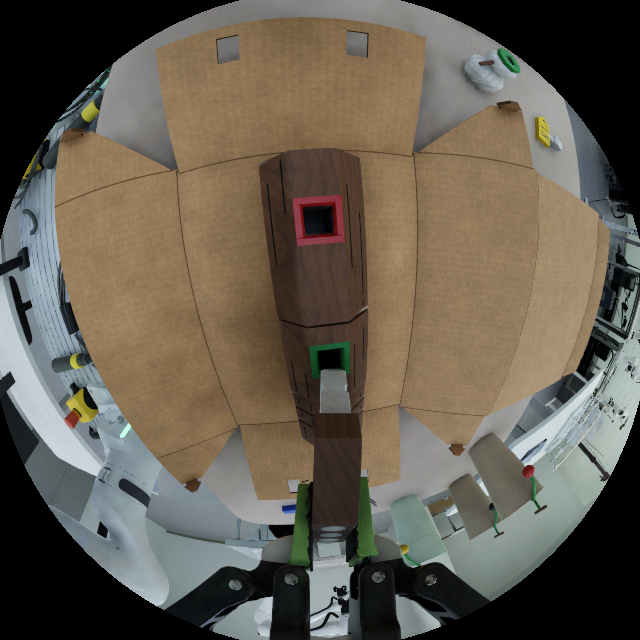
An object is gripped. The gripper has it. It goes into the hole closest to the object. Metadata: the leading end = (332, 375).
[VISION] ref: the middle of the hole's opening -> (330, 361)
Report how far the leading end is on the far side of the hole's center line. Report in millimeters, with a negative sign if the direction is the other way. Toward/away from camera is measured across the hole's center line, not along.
4.0
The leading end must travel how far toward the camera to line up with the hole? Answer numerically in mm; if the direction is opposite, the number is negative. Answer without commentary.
4.0
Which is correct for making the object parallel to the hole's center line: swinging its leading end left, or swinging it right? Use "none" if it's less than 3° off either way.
left
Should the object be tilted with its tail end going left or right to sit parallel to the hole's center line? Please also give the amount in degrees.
right, 7.4°
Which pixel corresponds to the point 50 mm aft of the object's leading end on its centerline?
(336, 461)
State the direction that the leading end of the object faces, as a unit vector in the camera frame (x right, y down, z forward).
[0.01, -0.41, 0.91]
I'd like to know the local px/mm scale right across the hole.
1.9
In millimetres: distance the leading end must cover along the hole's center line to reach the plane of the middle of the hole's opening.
7.5 mm
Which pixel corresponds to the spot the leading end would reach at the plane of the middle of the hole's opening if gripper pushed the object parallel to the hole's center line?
(329, 367)
